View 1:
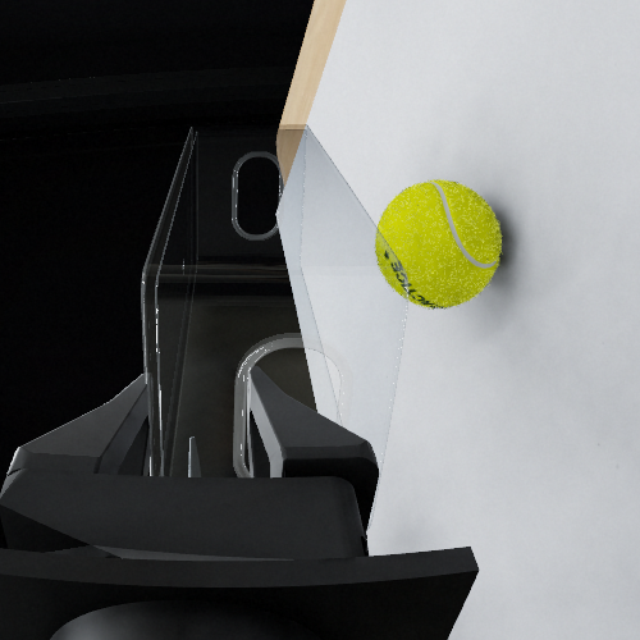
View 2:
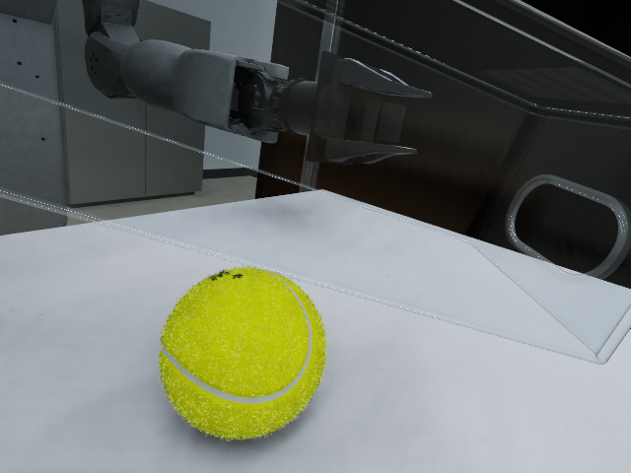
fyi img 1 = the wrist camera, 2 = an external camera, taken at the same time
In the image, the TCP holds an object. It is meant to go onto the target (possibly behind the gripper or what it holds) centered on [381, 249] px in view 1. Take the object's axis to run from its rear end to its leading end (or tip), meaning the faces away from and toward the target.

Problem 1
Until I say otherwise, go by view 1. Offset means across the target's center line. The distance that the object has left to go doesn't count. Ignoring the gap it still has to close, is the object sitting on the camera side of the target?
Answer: Yes
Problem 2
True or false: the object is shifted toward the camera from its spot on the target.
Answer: True
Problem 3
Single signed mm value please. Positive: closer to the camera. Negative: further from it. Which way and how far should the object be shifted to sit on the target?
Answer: -8.0
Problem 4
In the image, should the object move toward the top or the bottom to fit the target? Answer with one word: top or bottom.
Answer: top
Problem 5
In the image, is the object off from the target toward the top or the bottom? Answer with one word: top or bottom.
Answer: bottom
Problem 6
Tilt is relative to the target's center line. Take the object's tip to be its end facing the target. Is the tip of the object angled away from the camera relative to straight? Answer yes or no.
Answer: no
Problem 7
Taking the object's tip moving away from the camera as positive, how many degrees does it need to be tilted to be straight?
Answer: 9.3°
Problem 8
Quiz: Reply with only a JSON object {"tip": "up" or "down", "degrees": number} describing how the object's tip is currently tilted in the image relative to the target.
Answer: {"tip": "down", "degrees": 6.5}
